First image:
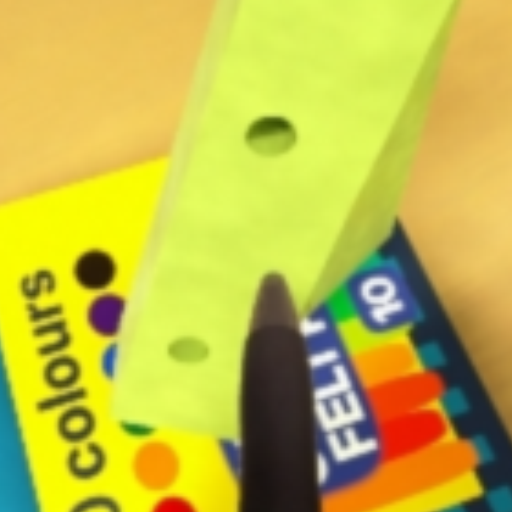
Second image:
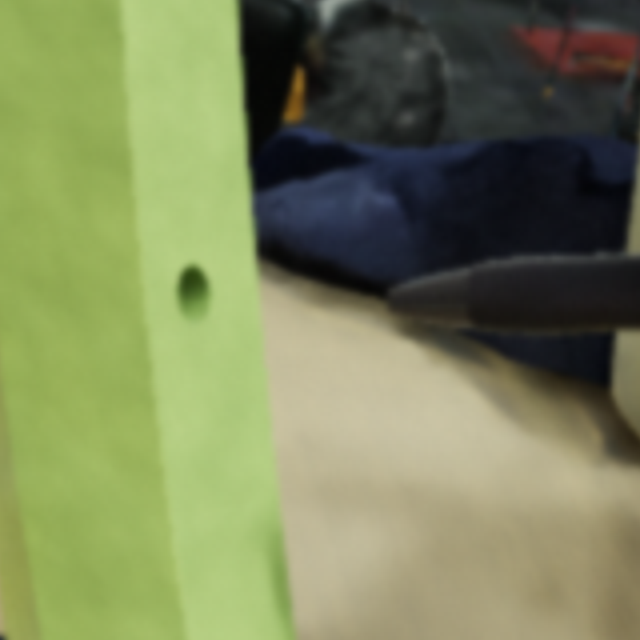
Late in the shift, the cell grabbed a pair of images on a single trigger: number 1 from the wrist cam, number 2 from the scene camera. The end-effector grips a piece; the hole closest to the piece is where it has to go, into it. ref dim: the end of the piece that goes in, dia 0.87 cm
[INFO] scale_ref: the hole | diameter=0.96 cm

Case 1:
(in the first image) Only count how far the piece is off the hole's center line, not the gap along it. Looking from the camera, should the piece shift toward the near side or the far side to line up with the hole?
Near side
